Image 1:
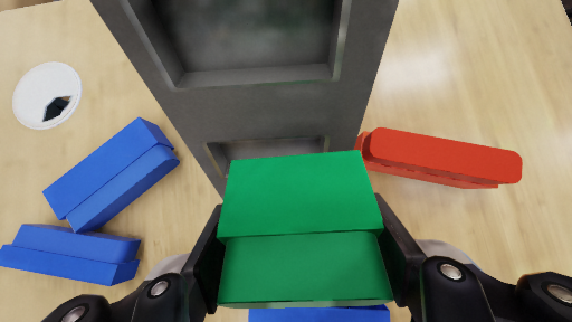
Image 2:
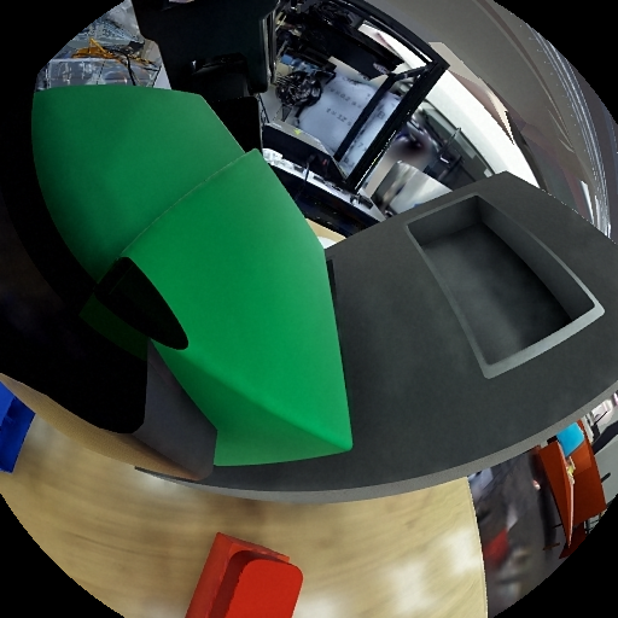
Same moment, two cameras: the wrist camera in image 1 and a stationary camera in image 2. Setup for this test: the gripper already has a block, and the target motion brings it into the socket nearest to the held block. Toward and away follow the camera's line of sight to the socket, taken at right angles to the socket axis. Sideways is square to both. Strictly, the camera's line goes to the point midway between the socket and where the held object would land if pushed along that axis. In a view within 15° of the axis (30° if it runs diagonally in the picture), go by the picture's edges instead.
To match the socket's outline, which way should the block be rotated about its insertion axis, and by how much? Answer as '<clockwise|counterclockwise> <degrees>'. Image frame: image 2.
clockwise 3
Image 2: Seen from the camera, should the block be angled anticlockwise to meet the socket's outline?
No
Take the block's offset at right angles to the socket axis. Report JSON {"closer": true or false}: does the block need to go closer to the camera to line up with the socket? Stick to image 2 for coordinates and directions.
{"closer": false}
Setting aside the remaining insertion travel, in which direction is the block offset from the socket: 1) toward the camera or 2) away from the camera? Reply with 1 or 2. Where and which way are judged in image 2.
1
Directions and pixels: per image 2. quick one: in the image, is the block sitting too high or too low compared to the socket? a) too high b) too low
b
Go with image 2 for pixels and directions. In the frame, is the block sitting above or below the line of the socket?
Below
